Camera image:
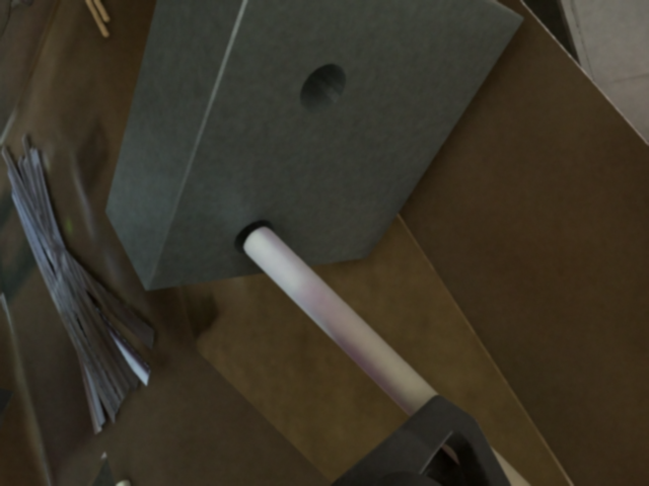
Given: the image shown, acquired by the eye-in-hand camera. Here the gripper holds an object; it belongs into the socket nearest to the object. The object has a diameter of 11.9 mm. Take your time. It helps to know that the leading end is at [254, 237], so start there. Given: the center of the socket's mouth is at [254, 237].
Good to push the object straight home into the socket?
Not yet. Swing the object's rear end 9° to the left and 10° nearer to the camera, pivoting on its leading end. Move the object 1.9 mm further from the camera. Then push it straight in.

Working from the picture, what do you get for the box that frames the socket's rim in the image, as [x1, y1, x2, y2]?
[234, 219, 273, 253]

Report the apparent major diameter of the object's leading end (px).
32

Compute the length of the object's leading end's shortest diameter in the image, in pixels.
13

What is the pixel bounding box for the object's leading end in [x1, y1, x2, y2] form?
[242, 224, 266, 249]

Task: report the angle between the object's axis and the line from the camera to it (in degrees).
65

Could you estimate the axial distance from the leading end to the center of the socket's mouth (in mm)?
1.4

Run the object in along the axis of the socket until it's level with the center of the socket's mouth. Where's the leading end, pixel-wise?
[252, 234]
